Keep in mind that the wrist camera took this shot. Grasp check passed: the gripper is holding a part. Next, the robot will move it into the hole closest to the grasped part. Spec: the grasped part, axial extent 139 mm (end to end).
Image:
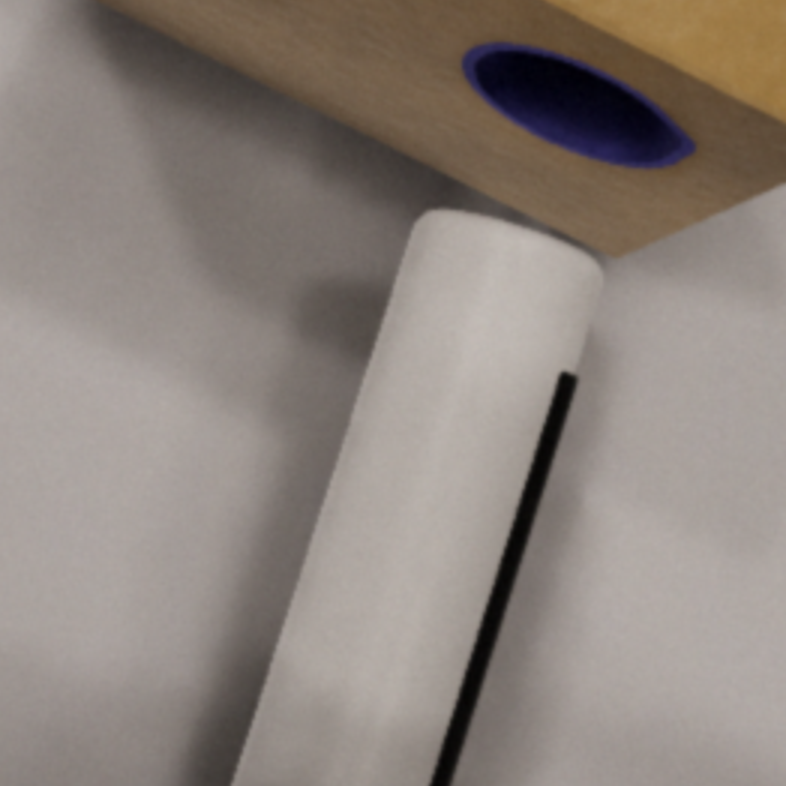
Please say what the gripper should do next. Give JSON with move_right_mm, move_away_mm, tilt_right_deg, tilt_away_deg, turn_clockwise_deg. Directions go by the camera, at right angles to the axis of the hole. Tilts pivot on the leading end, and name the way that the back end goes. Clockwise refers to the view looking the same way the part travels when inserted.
{"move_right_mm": 0.3, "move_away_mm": -2.1, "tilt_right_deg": -7, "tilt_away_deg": -6, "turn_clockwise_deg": 0}
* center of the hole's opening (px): [575, 110]
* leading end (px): [513, 235]
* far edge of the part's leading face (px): [507, 247]
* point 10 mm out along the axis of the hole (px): [528, 212]
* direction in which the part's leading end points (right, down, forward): [0.31, -0.95, 0.05]
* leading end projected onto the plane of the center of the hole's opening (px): [568, 116]
